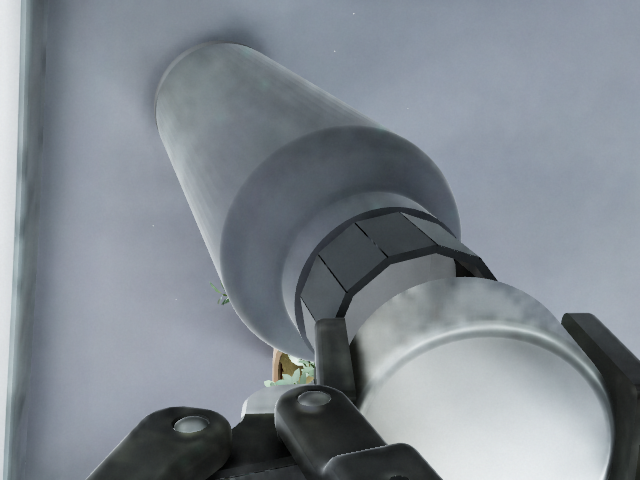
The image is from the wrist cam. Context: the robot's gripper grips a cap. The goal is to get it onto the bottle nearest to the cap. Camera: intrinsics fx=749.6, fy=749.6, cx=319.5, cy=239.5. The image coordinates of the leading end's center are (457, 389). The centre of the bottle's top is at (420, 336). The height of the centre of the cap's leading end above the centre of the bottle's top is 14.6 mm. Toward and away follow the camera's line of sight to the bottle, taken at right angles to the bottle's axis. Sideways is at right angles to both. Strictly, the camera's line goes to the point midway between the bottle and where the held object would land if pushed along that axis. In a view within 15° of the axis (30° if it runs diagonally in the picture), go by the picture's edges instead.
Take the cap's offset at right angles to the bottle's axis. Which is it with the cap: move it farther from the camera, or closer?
Move it closer to the camera, 5.5 mm.
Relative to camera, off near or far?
Far
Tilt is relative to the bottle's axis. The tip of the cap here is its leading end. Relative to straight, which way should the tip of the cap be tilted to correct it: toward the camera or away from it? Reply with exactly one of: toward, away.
toward
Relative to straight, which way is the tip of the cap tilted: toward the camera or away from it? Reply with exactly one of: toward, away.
away
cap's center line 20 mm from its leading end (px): (476, 439)
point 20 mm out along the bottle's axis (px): (460, 383)
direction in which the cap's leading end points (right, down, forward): [0.00, -0.27, 0.96]
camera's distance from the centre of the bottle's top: 17.1 cm
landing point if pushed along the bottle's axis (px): (429, 355)
